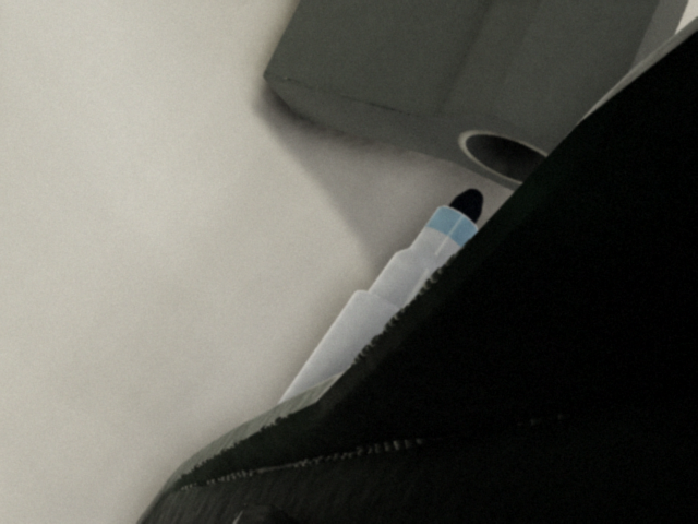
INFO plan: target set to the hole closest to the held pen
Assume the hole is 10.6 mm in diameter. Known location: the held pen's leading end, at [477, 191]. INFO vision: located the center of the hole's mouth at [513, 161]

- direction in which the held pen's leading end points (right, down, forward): [0.56, -0.80, 0.21]
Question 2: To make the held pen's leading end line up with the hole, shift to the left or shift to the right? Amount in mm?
right, 2.1 mm
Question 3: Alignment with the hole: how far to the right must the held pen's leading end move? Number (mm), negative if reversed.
2.1
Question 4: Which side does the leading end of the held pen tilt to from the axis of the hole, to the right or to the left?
right
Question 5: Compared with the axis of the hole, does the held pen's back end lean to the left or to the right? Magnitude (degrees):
left, 9 degrees
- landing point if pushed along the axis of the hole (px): [490, 162]
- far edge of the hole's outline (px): [505, 176]
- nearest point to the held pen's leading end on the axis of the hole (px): [499, 191]
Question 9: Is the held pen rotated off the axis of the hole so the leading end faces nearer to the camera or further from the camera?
further
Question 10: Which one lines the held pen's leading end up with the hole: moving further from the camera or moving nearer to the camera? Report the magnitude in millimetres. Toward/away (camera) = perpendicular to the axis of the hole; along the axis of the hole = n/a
nearer, 2.9 mm
